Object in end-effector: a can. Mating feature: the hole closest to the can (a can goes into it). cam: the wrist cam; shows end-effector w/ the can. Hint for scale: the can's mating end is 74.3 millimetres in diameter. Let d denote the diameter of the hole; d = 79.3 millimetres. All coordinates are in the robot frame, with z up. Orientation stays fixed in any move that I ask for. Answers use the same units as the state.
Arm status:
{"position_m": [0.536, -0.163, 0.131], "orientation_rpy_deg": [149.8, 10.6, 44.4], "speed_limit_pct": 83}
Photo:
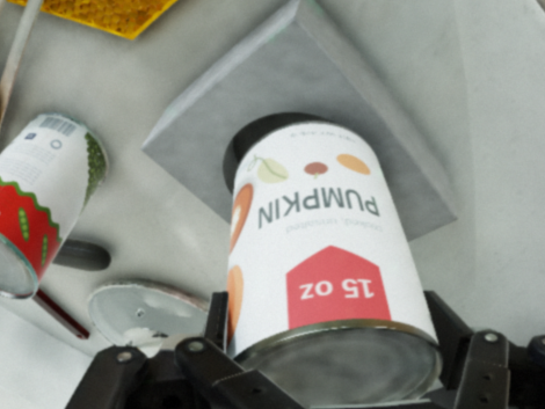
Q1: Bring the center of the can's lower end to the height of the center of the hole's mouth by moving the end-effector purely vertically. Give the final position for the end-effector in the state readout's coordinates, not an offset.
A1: [0.536, -0.163, 0.120]

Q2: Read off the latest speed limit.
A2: 83%

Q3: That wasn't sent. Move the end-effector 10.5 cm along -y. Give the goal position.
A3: [0.536, -0.268, 0.131]
